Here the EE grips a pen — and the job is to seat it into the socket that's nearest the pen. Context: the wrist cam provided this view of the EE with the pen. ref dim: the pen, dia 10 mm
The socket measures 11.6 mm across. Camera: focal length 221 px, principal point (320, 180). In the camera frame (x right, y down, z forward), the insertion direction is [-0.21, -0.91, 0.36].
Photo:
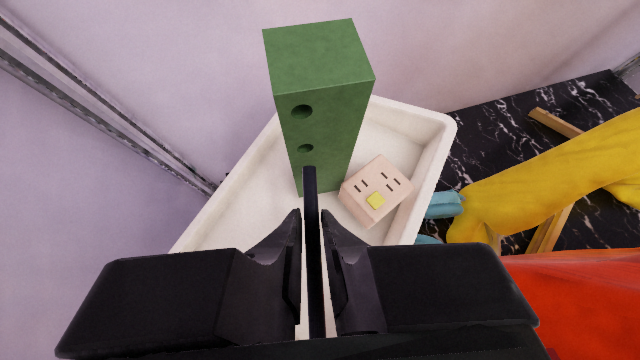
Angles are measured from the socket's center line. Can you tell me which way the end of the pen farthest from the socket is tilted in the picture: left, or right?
Left
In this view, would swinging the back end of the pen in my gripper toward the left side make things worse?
Yes
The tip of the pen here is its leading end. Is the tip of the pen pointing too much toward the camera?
Yes
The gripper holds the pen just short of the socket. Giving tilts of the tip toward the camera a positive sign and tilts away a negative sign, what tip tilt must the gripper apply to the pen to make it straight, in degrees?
-5°
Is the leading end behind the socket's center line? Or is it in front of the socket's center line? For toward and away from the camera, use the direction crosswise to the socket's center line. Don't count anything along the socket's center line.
behind
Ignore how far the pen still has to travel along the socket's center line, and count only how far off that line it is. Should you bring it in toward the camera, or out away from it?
In toward the camera
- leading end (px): (309, 167)
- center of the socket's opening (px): (305, 148)
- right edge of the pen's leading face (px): (316, 167)
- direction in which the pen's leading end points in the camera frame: [-0.06, -0.96, 0.29]
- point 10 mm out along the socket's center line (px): (308, 161)
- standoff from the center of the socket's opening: 9.3 mm
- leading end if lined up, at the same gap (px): (307, 160)
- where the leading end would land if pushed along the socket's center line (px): (306, 156)
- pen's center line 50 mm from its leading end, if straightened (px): (324, 238)
